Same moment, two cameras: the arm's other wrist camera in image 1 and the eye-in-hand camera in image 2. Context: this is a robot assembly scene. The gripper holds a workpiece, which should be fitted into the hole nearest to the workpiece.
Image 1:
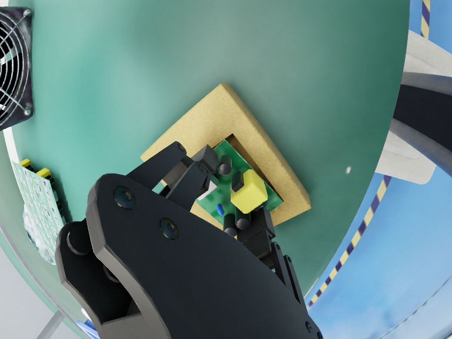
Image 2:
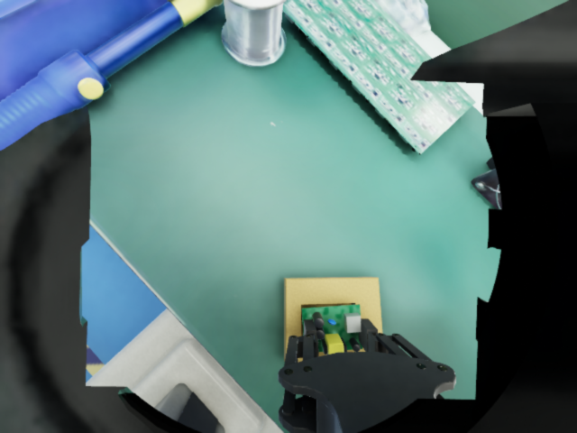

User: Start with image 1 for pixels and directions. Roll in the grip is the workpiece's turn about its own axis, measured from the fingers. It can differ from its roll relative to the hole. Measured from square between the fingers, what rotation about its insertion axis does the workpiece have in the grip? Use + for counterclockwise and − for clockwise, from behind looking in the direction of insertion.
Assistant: 2.9°
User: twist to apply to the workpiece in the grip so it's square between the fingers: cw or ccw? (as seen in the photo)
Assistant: cw
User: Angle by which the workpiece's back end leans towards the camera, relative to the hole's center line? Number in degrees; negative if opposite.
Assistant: 5.2
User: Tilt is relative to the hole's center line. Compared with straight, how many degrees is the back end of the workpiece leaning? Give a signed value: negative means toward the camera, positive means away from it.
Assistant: -5.2°
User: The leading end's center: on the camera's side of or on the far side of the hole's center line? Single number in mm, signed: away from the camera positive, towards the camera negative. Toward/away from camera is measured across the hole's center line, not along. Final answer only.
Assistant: 0.5
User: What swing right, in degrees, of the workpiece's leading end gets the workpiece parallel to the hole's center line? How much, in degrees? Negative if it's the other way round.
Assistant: 10.3
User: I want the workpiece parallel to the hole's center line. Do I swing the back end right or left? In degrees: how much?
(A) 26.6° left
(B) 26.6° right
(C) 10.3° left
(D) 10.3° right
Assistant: C
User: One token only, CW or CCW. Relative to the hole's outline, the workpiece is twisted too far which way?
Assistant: CCW
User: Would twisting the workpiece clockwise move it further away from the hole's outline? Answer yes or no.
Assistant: No
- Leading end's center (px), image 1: (230, 192)
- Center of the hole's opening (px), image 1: (233, 185)
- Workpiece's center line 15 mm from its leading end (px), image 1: (230, 208)
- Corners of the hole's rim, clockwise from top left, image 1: (184, 168), (232, 133), (284, 201), (234, 226)
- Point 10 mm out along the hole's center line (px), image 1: (230, 194)
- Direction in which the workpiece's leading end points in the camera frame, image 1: [0.03, -0.41, 0.91]
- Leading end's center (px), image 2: (331, 328)
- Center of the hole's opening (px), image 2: (329, 326)
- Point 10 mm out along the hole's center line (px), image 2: (333, 329)
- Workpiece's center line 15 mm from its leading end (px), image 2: (336, 336)
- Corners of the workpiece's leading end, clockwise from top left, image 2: (301, 308), (359, 304), (362, 348), (304, 352)
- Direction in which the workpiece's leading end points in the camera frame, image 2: [-0.02, 0.02, 1.00]
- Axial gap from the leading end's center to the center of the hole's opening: 7.5 mm
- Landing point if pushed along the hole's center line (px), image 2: (329, 325)
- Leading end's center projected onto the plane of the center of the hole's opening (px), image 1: (233, 185)
